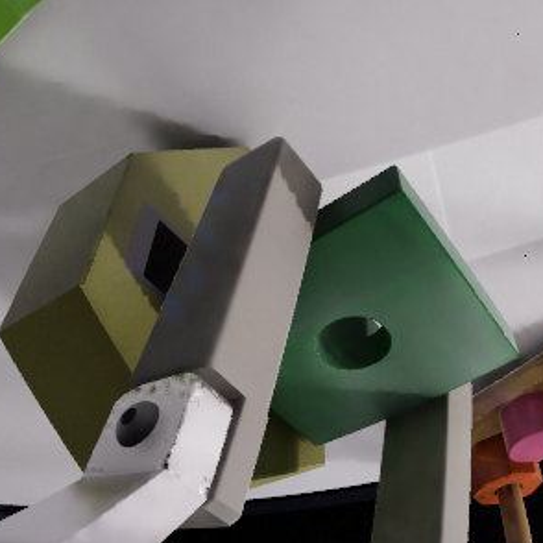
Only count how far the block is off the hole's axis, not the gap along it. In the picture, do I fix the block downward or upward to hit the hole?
Fix it upward in the picture.

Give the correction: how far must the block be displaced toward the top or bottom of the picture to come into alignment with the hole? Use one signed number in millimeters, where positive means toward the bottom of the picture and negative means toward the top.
-14 mm

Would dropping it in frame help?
No

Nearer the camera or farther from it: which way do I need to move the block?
Farther from it.

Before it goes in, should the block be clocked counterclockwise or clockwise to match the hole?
counterclockwise
